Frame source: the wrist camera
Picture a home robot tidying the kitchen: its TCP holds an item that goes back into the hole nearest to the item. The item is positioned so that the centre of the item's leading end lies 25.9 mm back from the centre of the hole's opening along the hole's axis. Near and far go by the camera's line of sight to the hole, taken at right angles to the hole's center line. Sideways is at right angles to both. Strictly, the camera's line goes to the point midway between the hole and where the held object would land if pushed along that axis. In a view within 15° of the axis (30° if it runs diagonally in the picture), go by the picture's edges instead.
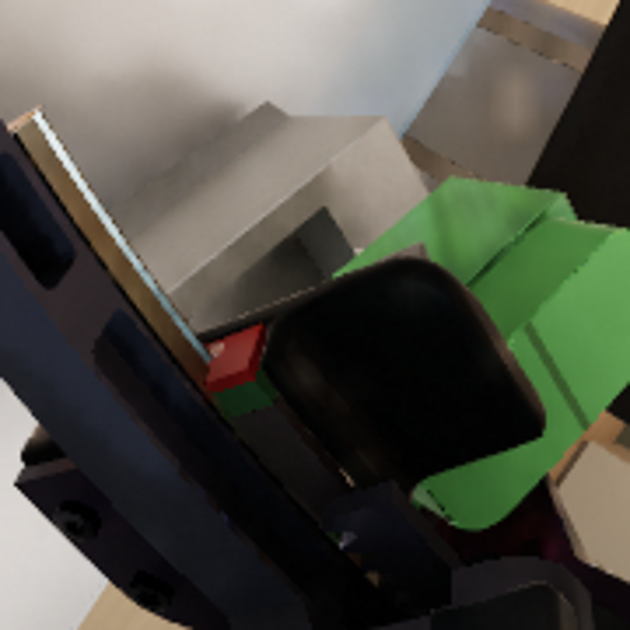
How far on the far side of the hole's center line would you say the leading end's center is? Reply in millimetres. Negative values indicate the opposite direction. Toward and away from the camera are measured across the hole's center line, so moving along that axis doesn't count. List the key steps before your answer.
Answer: Leading end at (386, 310), hole at (264, 335)
Gap along the axis ≈ 25.9 mm
Pushed straight in, it lands at (327, 292)
Its miss has a component of 42.9 px to the far side
Scale that way ≈ 3.56 px/mm
Offset = 42.9 / 3.56 = 12.1 mm
=> +12.1

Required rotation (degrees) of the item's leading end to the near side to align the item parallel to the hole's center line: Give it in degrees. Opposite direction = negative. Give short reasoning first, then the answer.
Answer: If it were straight, the item would be seen about 36° from end-on
It's seen about 34° from end-on
Its rear end leans 36 - 34 = 2° to the near side, so its leading end points to the far side
=> +2

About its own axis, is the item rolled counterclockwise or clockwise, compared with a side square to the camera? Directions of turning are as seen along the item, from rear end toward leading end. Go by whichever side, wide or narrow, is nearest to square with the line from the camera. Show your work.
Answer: Across its leading end, its midline runs from (282, 400) to (481, 226)
Square to the camera, that would run from (332, 435) to (440, 185)
So it's rolled about 29° clockwise
=> Clockwise

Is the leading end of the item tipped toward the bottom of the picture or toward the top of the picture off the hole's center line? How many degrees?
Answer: 4° up

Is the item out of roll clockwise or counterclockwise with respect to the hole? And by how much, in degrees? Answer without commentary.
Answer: 0°

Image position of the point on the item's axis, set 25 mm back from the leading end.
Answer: (451, 337)

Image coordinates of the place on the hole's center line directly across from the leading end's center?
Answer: (319, 360)

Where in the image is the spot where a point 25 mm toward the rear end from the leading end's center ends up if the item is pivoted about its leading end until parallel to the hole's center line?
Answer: (457, 331)

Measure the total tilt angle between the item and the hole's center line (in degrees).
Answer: 4
